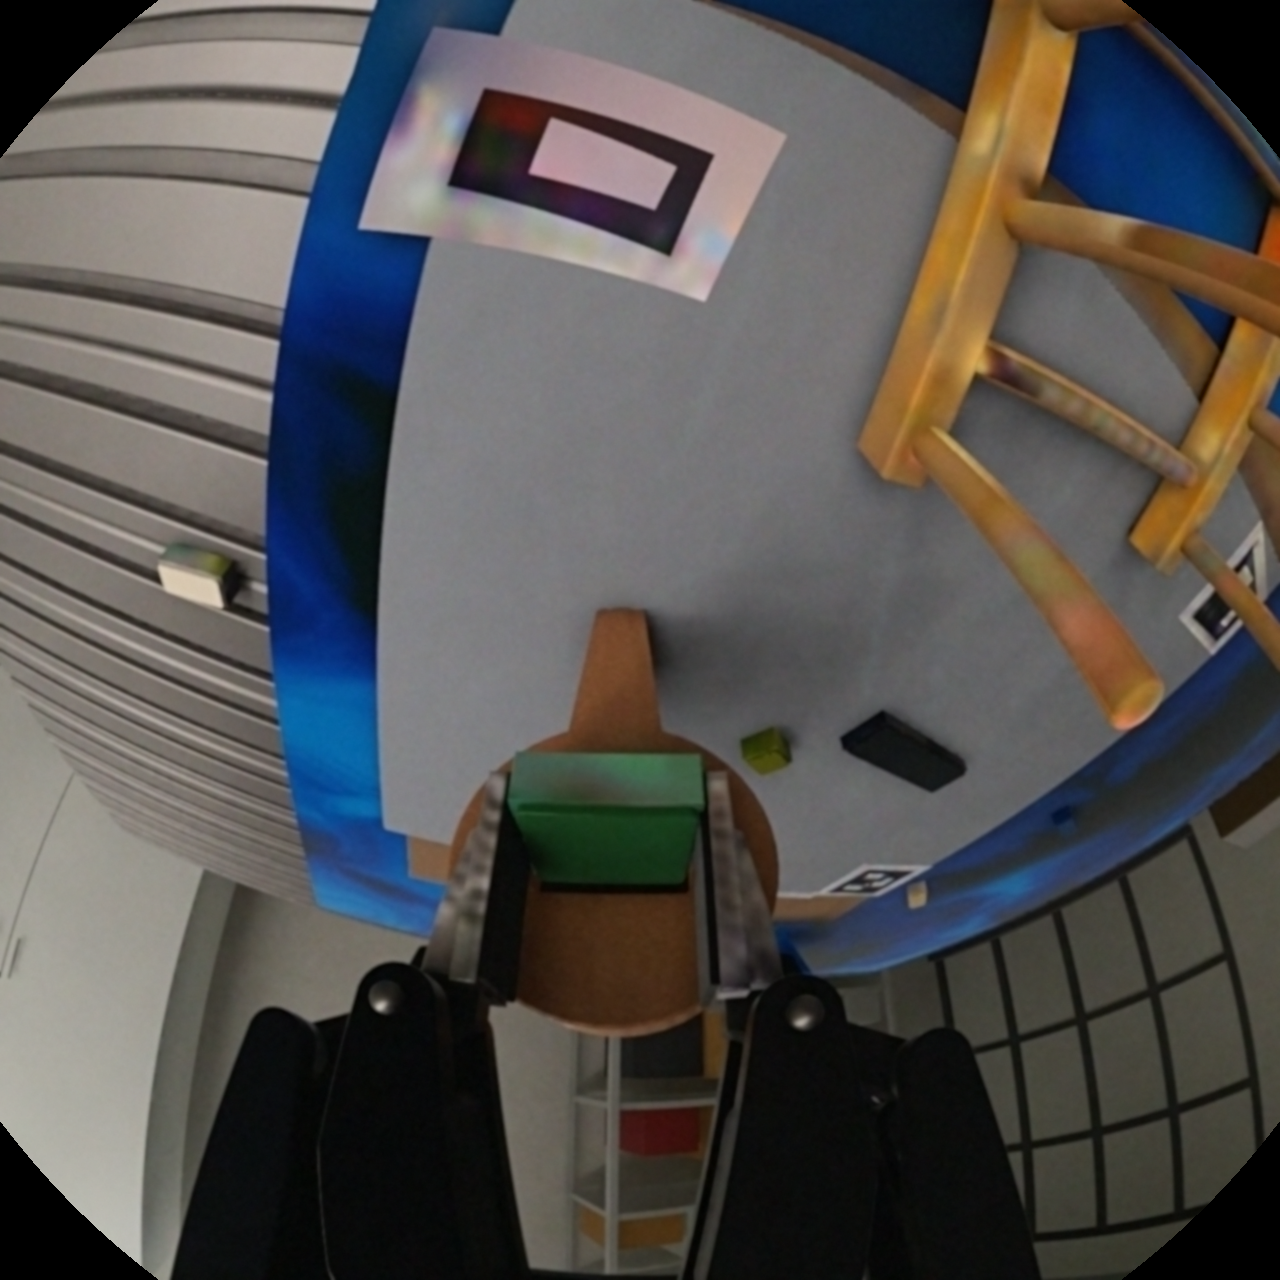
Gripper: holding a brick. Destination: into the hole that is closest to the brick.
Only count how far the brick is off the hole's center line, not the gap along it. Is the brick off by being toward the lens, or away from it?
Toward the lens, 1.9 mm.

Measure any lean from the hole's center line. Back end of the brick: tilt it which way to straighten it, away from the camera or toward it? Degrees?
Toward the camera, 2.2°

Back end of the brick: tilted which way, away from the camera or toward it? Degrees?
Away from the camera, 2.2°

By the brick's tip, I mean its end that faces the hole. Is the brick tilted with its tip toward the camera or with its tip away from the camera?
It's tilted 2.2° with its tip toward the camera.

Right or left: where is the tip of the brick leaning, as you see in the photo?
left

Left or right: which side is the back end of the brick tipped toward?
Right
